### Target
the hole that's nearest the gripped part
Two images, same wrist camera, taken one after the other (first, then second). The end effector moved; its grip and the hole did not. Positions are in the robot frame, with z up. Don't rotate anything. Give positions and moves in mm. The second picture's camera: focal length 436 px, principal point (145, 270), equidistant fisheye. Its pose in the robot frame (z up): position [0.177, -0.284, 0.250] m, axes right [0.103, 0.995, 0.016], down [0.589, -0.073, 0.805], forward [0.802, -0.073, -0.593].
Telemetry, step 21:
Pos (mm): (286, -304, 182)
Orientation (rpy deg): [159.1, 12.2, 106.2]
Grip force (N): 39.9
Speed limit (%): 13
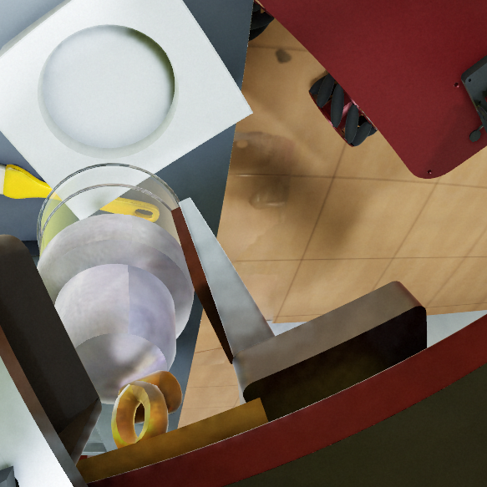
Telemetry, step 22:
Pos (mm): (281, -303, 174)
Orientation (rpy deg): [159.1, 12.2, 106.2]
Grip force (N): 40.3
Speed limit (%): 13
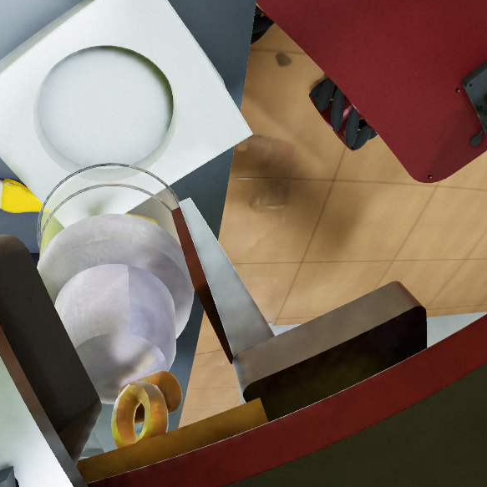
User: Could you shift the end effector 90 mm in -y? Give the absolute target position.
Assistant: (281, -393, 174)

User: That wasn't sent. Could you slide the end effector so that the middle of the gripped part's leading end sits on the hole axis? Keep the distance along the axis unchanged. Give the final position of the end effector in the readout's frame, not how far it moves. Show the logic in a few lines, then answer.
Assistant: Now at (281, -303, 174)
Move by (-33, 2, -10)
x: 281 - 33 = 248
y: -303 + 2 = -301
z: 174 - 10 = 164
So: (248, -301, 164)

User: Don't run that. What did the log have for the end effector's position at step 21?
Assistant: (286, -304, 182)
